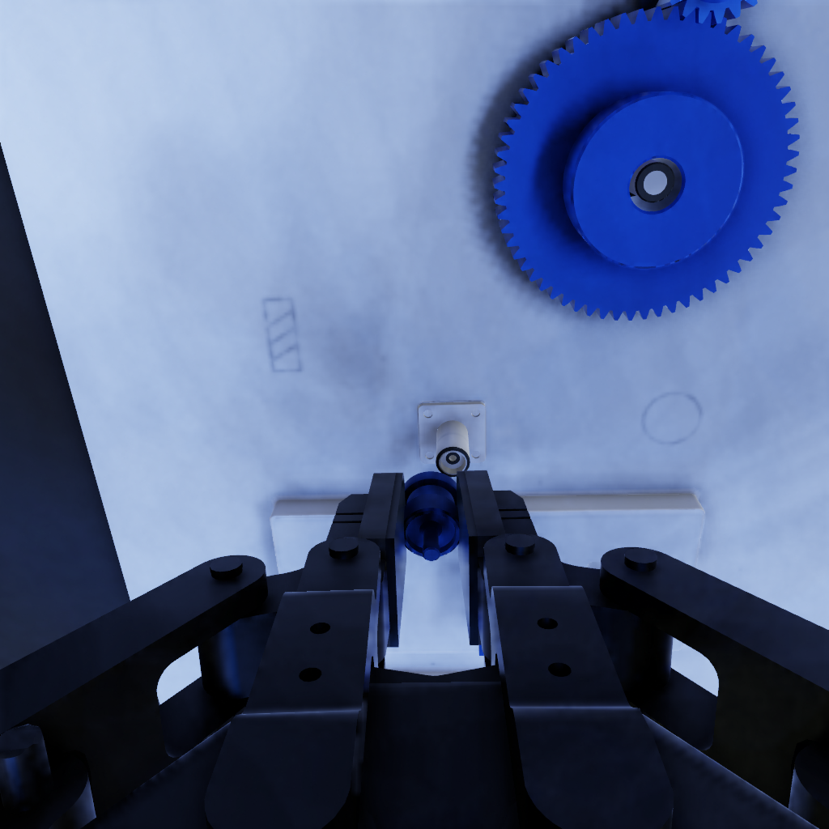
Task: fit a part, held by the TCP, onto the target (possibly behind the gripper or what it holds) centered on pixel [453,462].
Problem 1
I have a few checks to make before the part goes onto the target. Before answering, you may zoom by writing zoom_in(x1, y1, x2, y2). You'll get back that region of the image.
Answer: zoom_in(350, 410, 510, 570)
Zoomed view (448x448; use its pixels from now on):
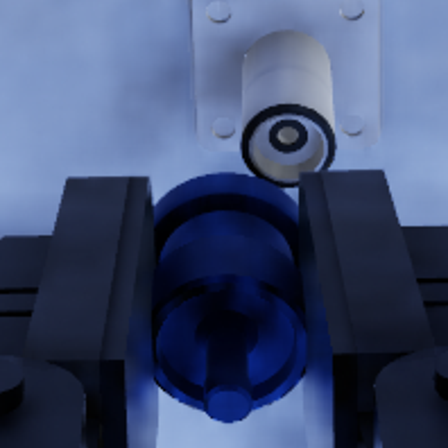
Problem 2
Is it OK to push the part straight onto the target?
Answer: No. Move the part 5 mm to the right and 6 mm toward the viewer. Then push it straight on.
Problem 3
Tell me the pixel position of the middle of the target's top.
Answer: (288, 148)
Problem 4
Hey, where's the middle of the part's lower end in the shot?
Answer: (226, 241)
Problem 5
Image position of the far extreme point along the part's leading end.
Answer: (226, 311)
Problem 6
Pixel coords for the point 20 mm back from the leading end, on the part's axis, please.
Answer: (227, 386)
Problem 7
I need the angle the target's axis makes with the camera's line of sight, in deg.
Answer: 29.8°
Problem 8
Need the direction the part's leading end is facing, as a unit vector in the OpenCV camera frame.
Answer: [0.02, -0.45, 0.89]
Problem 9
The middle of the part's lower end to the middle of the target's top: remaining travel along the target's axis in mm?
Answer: 5 mm
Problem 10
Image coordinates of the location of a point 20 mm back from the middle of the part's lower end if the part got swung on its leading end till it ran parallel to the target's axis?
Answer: (221, 381)
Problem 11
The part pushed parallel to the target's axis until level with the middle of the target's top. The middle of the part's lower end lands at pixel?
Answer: (227, 208)
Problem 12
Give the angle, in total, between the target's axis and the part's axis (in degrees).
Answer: 1.7°
